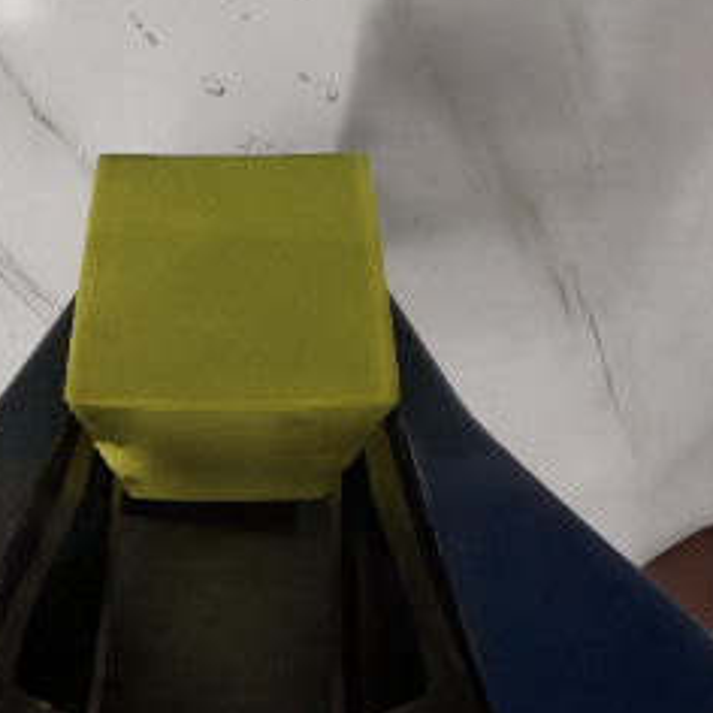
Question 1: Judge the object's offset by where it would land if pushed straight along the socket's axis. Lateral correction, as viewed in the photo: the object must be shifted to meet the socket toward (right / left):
Left

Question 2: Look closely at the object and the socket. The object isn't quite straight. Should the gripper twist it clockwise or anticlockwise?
clockwise

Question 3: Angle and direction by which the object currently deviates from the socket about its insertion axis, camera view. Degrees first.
7.1° counterclockwise

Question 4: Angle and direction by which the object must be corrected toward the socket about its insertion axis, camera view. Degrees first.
7.1° clockwise

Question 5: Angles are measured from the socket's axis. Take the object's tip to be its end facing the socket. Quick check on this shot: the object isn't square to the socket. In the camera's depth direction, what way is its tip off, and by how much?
Away from the camera, 12.4°
